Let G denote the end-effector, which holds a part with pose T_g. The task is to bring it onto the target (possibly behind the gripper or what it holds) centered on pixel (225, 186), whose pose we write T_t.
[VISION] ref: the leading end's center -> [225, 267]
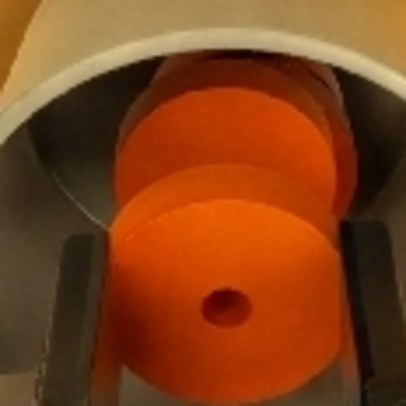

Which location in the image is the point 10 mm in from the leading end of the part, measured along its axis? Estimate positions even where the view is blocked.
[226, 309]
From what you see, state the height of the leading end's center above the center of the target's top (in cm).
2.49 cm
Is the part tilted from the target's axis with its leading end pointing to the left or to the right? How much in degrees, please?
0 deg
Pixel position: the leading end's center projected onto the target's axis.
[227, 277]
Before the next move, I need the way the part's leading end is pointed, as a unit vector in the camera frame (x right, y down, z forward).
[0.01, -0.56, 0.83]
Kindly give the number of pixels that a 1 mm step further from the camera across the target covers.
5.1
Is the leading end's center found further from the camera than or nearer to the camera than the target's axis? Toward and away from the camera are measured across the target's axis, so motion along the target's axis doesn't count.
nearer
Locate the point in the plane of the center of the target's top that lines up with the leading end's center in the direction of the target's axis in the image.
[223, 176]
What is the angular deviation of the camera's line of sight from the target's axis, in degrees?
33 deg
